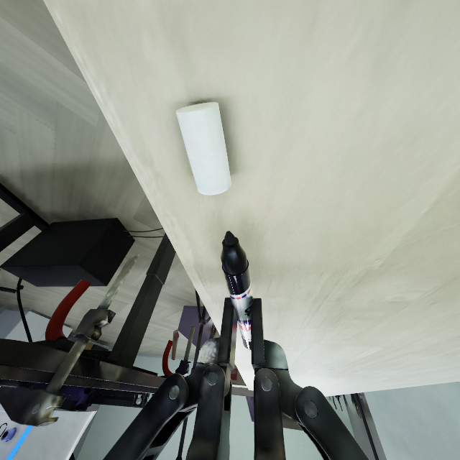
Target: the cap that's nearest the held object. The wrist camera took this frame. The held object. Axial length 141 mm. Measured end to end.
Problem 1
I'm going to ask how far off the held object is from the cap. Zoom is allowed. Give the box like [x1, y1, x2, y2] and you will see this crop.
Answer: [150, 160, 280, 290]
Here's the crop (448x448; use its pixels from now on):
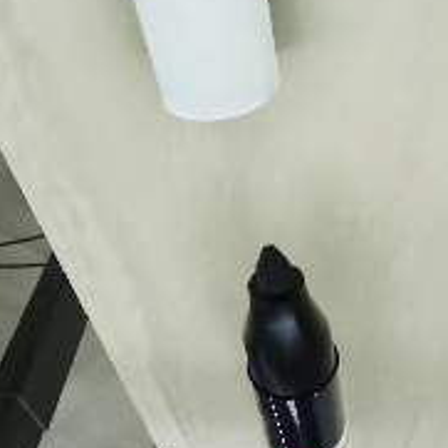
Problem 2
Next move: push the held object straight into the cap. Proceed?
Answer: No. Tilt the held object's back end 5° to the far side, pivoting on its leading end. Move the held object 9.9 mm to the far side. Then slide it straight in.
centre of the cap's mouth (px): (221, 87)
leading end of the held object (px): (268, 246)
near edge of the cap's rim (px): (226, 117)
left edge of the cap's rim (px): (164, 99)
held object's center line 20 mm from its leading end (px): (289, 346)
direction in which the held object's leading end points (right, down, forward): [-0.15, -0.77, -0.62]
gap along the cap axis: 18.4 mm
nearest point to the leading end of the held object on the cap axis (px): (246, 202)
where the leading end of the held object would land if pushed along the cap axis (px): (244, 128)
